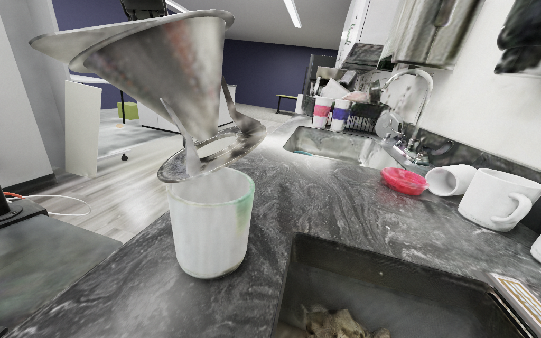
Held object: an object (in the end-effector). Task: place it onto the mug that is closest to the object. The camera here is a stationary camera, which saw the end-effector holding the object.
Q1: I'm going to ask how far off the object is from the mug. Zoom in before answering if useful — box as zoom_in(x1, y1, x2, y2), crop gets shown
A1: zoom_in(90, 40, 320, 270)
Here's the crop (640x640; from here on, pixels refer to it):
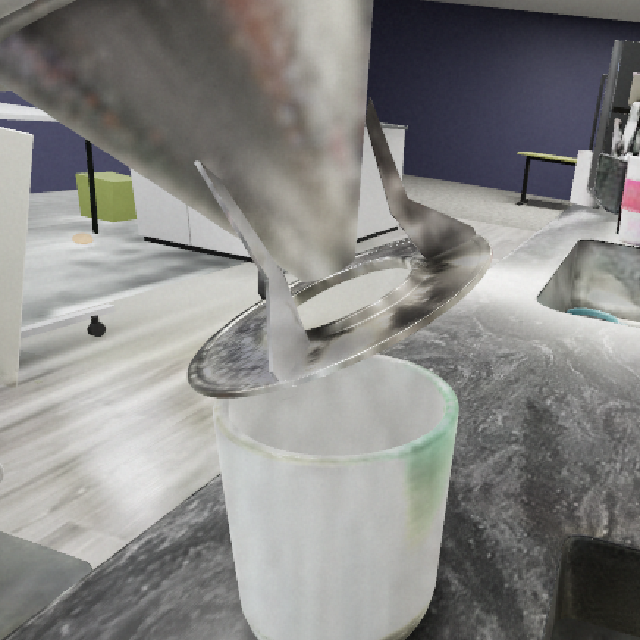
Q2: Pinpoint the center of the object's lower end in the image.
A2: (345,302)
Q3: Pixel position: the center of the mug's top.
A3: (343,395)
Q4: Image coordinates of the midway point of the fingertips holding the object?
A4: (213,122)
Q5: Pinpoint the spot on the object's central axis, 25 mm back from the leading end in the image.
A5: (308,229)
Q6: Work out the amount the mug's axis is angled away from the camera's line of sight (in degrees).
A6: 62
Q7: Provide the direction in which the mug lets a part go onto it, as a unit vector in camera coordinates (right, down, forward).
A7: [-0.13, 0.91, 0.39]
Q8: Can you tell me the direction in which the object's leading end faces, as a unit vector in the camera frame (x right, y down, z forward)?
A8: [0.31, 0.83, 0.47]
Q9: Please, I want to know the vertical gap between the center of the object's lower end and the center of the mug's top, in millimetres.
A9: 34
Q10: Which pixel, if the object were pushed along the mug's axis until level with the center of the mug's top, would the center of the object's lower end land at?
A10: (343,397)
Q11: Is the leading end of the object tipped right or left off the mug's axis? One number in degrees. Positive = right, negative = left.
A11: 26
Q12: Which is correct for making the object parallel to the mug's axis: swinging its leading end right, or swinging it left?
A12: Left
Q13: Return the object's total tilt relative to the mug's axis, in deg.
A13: 26
